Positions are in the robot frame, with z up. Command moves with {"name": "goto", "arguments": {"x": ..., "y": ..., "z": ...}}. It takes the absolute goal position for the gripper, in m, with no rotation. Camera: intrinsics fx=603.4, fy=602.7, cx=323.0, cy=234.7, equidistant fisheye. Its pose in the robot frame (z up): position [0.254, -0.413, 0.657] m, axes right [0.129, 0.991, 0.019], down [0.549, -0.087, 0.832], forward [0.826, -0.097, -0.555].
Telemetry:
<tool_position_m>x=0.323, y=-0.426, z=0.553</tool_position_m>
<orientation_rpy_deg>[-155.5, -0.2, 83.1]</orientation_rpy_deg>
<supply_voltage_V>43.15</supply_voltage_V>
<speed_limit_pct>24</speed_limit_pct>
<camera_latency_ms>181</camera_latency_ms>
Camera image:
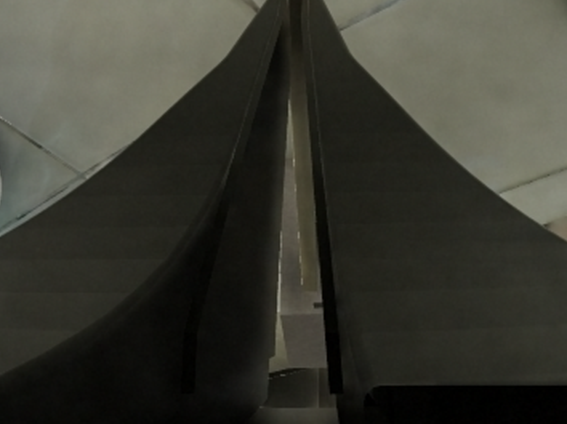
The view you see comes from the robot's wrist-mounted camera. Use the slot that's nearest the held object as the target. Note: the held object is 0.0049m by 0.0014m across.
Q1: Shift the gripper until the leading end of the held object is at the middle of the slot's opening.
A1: {"name": "goto", "arguments": {"x": 0.330, "y": -0.423, "z": 0.555}}
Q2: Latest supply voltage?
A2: 43.15 V
